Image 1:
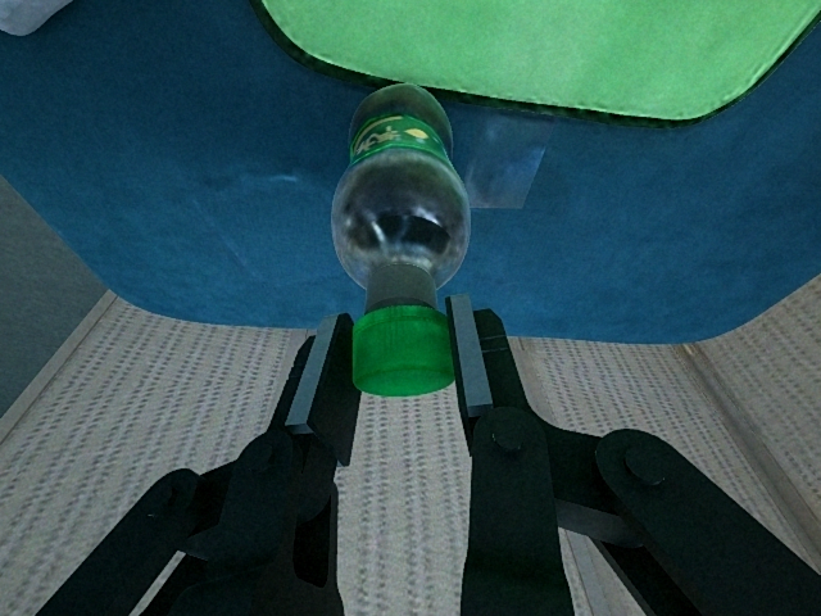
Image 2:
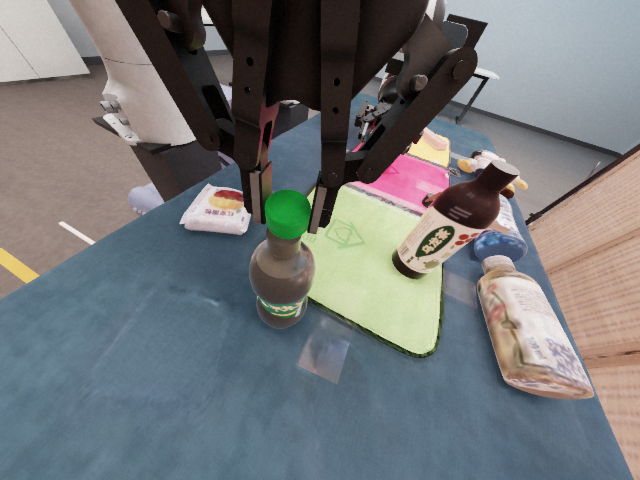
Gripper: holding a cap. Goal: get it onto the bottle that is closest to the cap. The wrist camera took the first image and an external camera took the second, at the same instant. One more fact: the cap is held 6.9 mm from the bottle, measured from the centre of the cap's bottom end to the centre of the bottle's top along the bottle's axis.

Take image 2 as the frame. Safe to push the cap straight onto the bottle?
Not yet. Tilt the cap's back end 11 degrees farther from the camera, pivoting on its leading end. Shift the cap 2.6 mm left and 4.8 mm closer to the camera. Then guide it straight on.
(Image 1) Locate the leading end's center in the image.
[402, 329]
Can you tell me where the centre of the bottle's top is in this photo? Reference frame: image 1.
[401, 322]
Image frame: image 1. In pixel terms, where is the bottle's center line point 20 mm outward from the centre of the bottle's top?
[401, 375]
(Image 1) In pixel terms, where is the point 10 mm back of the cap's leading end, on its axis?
[404, 359]
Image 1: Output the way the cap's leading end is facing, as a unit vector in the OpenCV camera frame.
[-0.06, -0.87, 0.49]
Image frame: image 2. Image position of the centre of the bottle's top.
[284, 231]
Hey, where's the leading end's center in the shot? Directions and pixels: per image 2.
[288, 220]
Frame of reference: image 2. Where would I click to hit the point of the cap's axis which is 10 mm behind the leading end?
[288, 212]
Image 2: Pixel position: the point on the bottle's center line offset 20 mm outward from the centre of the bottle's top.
[284, 212]
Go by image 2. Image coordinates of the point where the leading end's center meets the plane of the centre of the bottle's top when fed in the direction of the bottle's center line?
[288, 227]
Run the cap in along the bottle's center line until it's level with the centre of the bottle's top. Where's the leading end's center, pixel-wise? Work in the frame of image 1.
[402, 312]
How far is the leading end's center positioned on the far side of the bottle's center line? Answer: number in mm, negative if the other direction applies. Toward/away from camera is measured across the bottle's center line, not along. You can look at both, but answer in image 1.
-5.4
